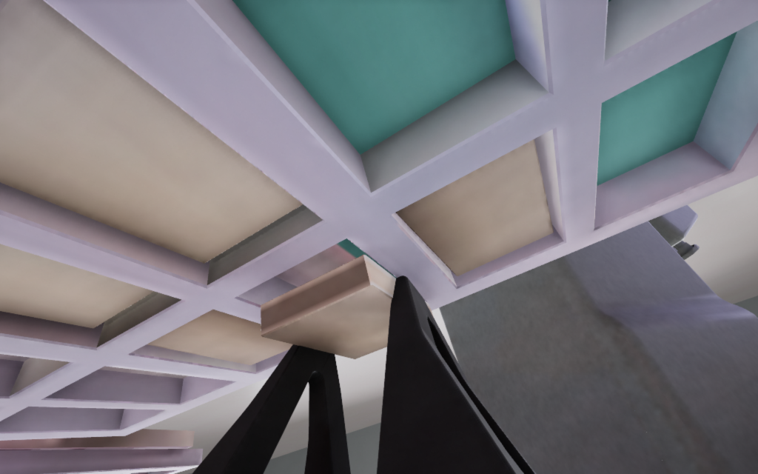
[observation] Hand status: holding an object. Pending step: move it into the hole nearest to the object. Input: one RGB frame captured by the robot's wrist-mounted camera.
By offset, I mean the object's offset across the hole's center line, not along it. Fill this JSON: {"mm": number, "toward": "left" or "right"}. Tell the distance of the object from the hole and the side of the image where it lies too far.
{"mm": 4, "toward": "right"}
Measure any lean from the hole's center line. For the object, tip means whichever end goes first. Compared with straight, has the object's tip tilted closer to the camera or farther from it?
Closer to the camera.
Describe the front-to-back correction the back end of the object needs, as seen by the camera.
Leaning toward the camera
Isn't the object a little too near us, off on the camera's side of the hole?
No
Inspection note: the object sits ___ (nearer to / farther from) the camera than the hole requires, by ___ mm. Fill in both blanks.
Farther from, 2 mm
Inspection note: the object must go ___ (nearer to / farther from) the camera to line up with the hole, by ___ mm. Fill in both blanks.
Nearer to, 2 mm
